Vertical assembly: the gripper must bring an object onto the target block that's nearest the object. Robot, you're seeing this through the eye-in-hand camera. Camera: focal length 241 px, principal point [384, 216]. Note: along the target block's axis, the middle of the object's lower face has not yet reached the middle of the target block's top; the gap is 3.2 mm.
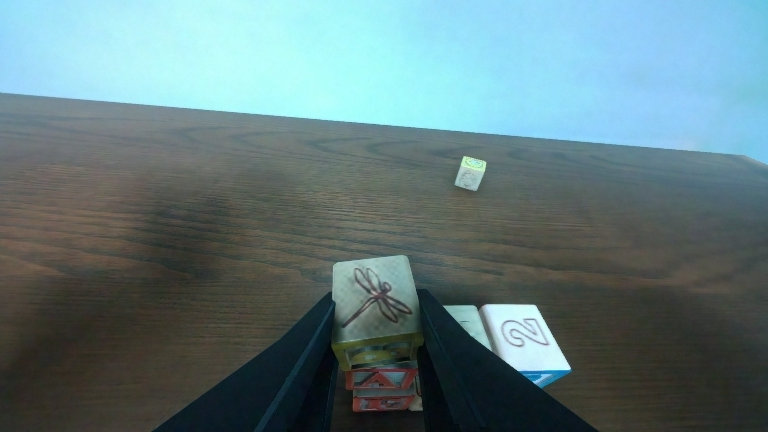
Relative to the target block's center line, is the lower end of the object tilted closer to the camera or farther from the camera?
Farther
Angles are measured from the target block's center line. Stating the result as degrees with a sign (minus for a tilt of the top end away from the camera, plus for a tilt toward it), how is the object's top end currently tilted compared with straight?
+4°
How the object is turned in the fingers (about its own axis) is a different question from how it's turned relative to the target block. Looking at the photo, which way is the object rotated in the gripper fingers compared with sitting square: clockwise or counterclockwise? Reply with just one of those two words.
counterclockwise
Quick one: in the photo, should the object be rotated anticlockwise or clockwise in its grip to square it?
It should be rotated clockwise in its grip.
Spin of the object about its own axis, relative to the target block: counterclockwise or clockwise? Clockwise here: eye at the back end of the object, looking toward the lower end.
Counterclockwise
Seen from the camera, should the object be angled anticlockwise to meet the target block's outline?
No
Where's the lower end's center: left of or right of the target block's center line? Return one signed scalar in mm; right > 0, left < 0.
-2.3
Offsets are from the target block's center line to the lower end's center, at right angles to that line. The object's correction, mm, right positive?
2.3 mm
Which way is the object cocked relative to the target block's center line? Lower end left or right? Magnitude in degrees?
6 degrees right
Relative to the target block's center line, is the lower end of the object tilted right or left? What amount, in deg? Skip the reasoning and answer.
6 degrees right
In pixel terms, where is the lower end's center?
[377, 327]
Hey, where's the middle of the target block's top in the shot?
[382, 330]
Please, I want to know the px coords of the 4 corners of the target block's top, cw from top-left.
[351, 298], [410, 299], [418, 369], [345, 369]
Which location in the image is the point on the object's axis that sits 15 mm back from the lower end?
[376, 311]
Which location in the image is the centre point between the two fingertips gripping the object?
[378, 301]
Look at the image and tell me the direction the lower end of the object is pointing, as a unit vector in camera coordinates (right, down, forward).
[0.01, 0.72, 0.69]
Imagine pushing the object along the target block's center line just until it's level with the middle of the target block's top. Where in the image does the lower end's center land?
[376, 330]
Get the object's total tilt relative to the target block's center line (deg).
7
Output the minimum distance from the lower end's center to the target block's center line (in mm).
2.4
